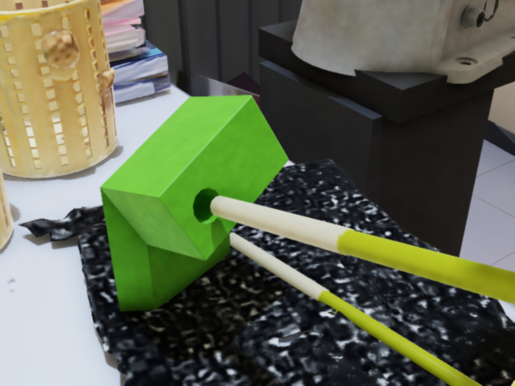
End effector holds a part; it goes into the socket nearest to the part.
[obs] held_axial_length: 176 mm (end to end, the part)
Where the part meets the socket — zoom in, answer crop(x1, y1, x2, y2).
crop(170, 160, 290, 280)
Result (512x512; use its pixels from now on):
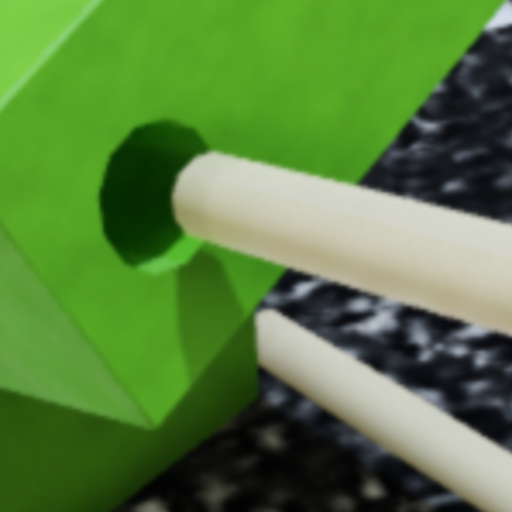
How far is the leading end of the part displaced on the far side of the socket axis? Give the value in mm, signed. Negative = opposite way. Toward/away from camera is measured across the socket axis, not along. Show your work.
Leading end at (198, 193), socket at (160, 196)
Gap along the axis ≈ 2.6 mm
Pushed straight in, it lands at (179, 190)
Its miss has a component of 17.0 px away from the camera
Scale that way ≈ 9.33 px/mm
Offset = 17.0 / 9.33 = 1.8 mm
Answer: 1.8
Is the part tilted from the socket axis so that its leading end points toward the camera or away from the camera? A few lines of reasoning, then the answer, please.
If it were straight, the part would be seen about 40° from end-on
It's seen about 37° from end-on
Its tail end leans 40 - 37 = 3° toward the camera, so its leading end points away from the camera
Answer: away
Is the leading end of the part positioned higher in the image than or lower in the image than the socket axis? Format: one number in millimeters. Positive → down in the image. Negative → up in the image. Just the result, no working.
-0.7
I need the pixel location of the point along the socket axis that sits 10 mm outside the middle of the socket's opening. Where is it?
(238, 209)
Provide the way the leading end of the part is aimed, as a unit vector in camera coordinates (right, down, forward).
[-0.63, -0.15, 0.77]
